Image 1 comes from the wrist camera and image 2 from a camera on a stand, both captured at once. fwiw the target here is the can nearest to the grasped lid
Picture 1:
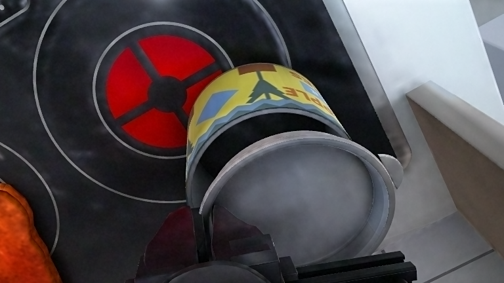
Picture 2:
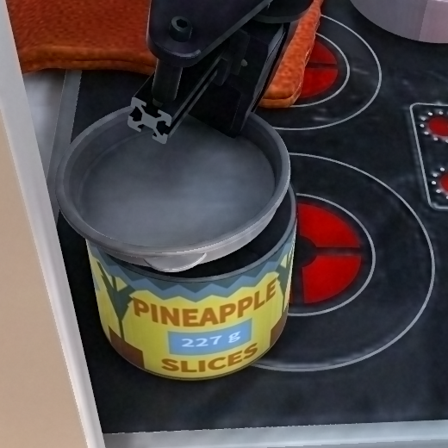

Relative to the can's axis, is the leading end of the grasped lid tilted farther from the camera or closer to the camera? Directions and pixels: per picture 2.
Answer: closer
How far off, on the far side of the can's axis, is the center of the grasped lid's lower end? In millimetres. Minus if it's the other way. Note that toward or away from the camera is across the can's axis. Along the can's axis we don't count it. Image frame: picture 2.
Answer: -3
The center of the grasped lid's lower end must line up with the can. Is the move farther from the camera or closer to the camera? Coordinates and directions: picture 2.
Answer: farther
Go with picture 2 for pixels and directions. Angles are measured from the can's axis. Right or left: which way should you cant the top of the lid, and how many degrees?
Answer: Right, 7 degrees
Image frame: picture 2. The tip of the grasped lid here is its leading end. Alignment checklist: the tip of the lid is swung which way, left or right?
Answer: right
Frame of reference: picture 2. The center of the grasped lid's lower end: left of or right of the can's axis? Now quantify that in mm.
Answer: left, 3 mm
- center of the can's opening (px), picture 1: [276, 190]
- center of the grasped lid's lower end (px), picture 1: [292, 204]
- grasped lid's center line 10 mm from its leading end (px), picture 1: [299, 223]
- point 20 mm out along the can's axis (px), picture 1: [285, 223]
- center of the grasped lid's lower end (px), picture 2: [180, 192]
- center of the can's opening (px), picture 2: [192, 201]
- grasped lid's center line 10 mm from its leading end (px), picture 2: [174, 167]
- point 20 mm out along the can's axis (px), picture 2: [191, 153]
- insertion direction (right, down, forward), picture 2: [-0.20, 0.63, 0.75]
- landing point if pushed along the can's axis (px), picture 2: [181, 209]
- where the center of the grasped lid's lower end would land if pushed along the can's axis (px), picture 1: [289, 193]
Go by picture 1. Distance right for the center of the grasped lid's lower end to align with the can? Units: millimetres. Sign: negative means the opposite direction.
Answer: -4
